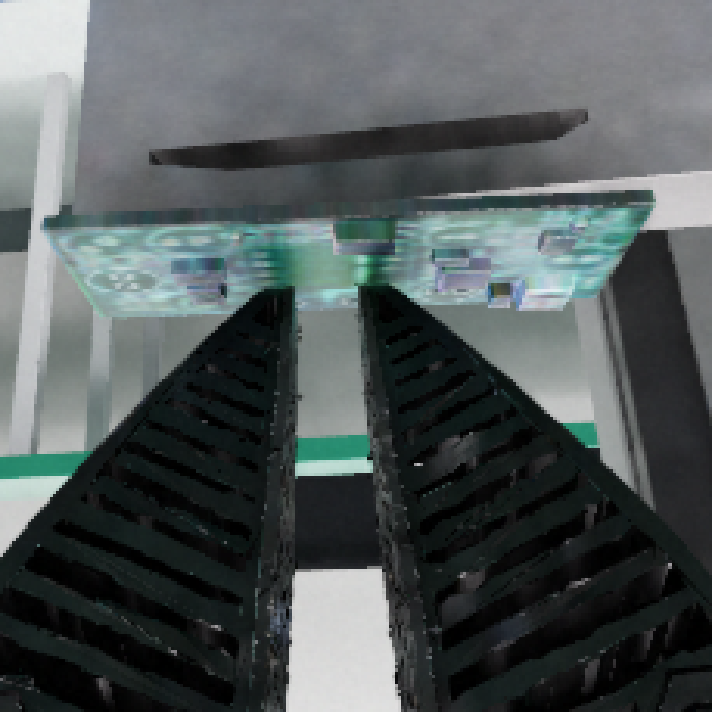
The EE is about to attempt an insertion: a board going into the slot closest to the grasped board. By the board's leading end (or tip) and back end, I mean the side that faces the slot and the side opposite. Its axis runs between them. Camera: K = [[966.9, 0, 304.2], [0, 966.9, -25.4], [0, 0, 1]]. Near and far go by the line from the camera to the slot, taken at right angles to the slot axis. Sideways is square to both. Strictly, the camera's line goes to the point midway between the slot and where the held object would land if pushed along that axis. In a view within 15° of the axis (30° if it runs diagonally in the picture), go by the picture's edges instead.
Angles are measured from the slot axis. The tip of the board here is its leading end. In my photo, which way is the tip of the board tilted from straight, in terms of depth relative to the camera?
Toward the camera
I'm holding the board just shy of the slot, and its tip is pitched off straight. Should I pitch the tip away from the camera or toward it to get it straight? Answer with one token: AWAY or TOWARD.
AWAY
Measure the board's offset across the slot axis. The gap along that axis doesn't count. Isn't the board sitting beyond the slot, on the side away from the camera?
No
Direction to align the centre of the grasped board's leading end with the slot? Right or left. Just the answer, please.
right
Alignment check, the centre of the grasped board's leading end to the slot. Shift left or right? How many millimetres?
right, 11.6 mm
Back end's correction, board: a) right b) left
b
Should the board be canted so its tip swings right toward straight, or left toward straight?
Right
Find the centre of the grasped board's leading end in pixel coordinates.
(348, 308)
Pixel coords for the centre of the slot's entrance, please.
(363, 144)
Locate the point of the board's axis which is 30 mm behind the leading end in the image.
(347, 223)
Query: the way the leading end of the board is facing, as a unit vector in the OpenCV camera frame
[0.04, 0.59, 0.81]
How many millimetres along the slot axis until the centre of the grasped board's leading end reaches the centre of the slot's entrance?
7.0 mm
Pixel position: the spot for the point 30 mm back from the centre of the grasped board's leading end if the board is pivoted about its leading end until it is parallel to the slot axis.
(312, 255)
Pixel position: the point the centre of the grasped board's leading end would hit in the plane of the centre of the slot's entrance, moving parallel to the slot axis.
(354, 318)
